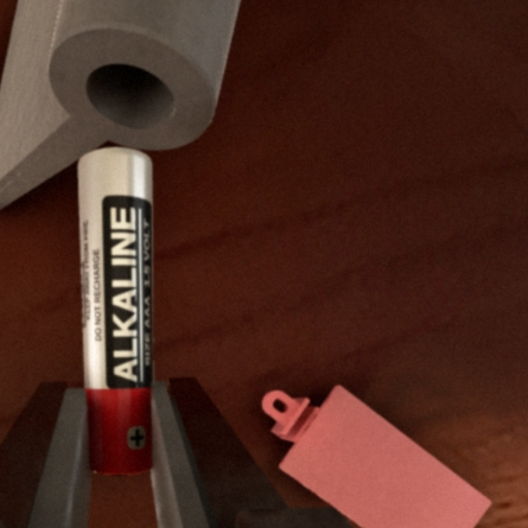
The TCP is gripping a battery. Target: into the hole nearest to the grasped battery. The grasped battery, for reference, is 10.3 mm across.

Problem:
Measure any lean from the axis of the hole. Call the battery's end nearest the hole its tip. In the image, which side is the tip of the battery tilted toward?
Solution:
Left
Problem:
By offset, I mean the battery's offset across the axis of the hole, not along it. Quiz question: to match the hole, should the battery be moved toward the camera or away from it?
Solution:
Away from it
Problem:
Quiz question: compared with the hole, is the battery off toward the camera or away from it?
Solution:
Toward it
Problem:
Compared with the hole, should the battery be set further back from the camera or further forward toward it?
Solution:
Further back
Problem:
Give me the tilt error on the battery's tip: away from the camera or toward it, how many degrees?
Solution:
Toward the camera, 5°
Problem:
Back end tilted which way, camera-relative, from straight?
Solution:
Away from the camera.
